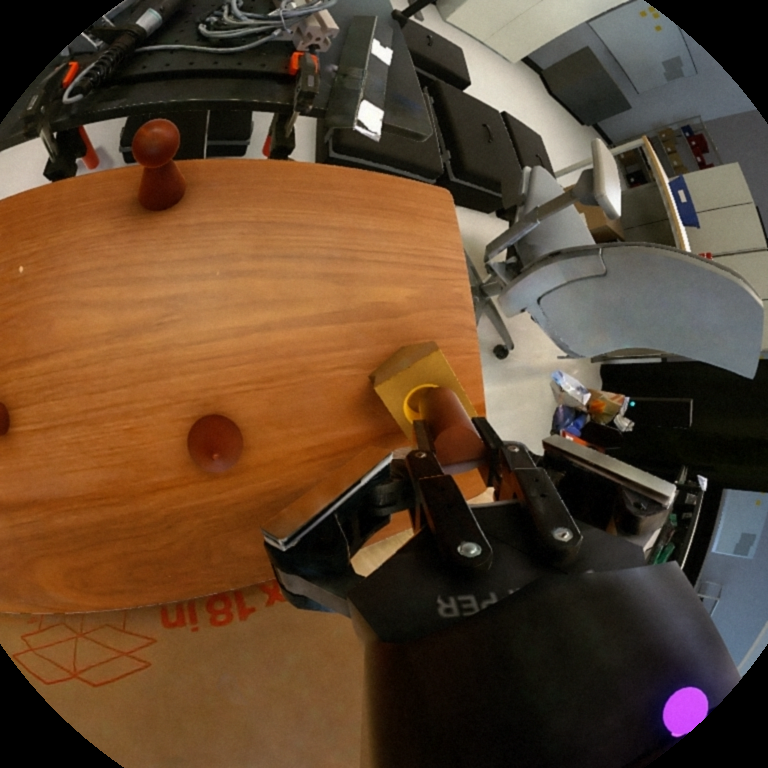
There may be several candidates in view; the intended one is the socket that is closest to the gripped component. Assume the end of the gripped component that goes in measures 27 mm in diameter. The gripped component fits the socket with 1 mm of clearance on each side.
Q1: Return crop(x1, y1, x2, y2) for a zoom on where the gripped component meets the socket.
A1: crop(380, 350, 530, 500)
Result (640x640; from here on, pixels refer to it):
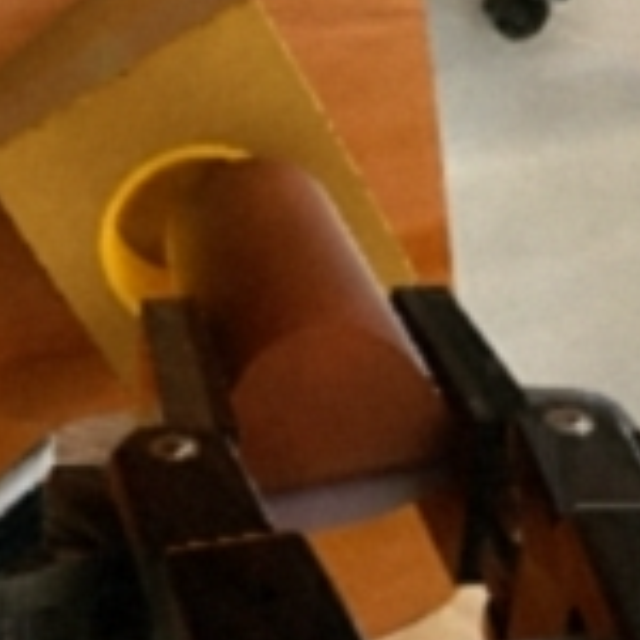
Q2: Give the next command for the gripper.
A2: Move the gripped component 7.6 mm to the left and 0.8 mm away from the viewer. Then slide it straight in.
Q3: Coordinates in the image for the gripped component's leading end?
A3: [252, 239]
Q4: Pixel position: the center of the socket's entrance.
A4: [202, 243]
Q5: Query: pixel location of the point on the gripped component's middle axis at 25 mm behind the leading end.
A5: [275, 301]
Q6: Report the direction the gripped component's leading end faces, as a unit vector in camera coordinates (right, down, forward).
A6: [0.04, -0.28, 0.96]
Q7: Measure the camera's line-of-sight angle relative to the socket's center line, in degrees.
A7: 22 degrees
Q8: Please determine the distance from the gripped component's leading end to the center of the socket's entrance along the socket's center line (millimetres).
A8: 6.7 mm
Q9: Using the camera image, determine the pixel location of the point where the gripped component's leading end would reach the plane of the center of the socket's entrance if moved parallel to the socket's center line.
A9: [247, 224]
